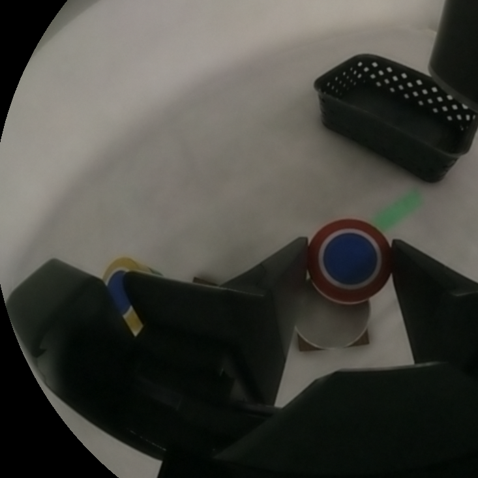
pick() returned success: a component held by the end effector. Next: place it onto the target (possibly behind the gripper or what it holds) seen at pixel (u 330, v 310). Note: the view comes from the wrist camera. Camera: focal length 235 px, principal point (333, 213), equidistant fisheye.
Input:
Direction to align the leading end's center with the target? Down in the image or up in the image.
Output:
Down
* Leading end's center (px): (348, 264)
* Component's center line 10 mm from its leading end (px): (349, 259)
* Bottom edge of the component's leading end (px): (348, 304)
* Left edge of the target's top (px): (290, 309)
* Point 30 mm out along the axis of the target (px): (331, 305)

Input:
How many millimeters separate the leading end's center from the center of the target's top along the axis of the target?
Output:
Unclear when looking along the axis: roughly 0 to 10 mm. A look from the side would settle it.
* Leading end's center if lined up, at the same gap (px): (330, 309)
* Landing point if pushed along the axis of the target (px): (347, 265)
